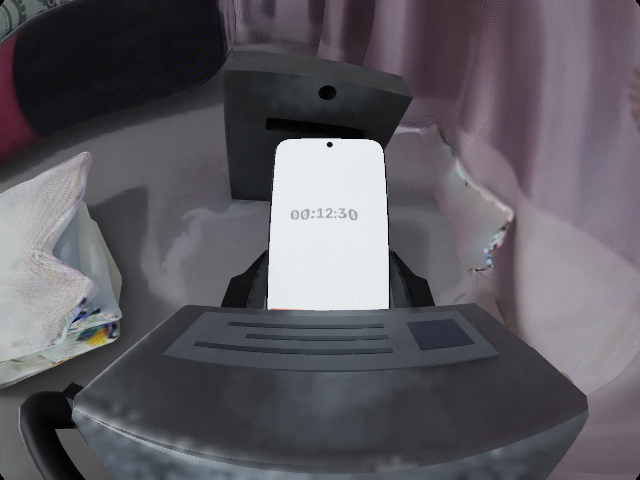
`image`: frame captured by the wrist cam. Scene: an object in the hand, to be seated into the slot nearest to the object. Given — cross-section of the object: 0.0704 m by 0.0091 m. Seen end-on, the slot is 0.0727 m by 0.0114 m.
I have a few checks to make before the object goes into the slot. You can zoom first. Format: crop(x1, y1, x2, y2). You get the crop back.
crop(200, 60, 510, 370)
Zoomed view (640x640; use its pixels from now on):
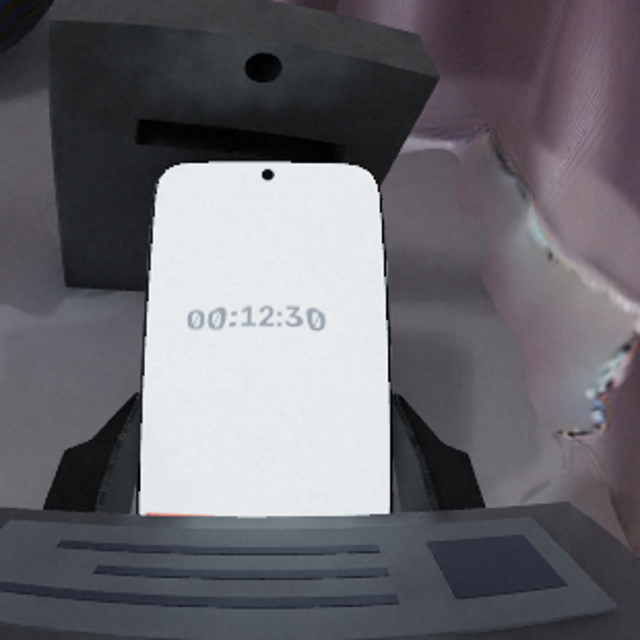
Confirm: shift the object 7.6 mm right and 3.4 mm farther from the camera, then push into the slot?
No. That move goes the wrong way. Swing the object's rear end 4° right and 16° closer to the camera, pivoting on its leading end. Twist it 14° clockwise, as seen from its rear end. Shift the object 7.6 mm left and 3.4 mm farther from the camera. Then slide it straight in.
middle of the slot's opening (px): (242, 142)
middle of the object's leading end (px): (267, 165)
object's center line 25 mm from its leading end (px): (267, 237)
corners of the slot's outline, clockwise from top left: (136, 118), (348, 146), (338, 168), (134, 144)
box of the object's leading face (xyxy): [173, 158, 360, 174]
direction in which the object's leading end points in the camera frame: [0.02, -0.98, 0.18]
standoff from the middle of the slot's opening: 16.4 mm
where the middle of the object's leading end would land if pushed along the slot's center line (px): (264, 133)
